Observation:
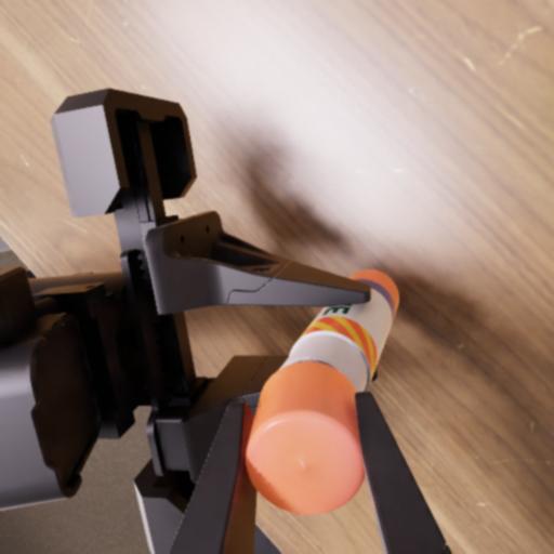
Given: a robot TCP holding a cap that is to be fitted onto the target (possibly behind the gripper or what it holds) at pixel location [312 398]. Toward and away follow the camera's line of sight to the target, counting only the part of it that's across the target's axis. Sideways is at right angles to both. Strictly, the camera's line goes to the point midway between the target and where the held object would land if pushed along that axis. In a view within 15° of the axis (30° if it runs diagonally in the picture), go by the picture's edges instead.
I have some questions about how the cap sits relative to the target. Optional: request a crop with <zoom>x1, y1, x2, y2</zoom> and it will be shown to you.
<zoom>220, 310, 390, 480</zoom>
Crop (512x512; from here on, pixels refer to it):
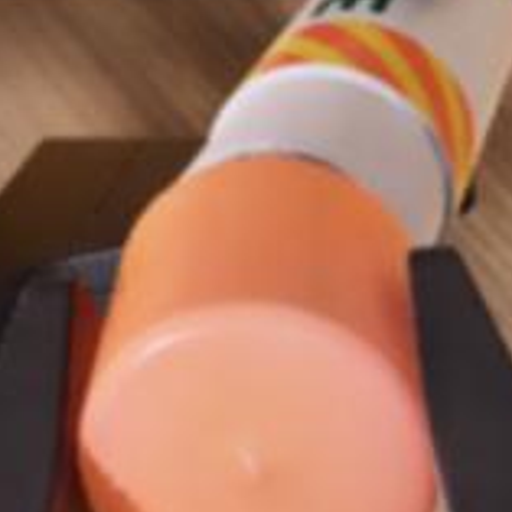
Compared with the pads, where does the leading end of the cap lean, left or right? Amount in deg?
0°
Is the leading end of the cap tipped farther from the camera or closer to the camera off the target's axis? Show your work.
Leading end at (269, 293)
20 mm back along its center line: (259, 431)
If it were straight, that would be at (197, 425)
The difference has a component of 23.1 px closer to the camera
At about 10.33 px/mm, that's 23.1 / 10.33 = 2.2 mm
Its tail end leans asin(2.2 / 20) = 6° that way, so its leading end points farther from the camera
=> farther
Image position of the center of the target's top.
(279, 266)
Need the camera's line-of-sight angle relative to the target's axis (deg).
34°
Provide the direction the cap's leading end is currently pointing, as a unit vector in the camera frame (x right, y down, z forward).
[0.10, -0.26, 0.96]
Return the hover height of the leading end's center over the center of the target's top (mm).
4.8 mm
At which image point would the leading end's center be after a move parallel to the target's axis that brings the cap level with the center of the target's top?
(284, 267)
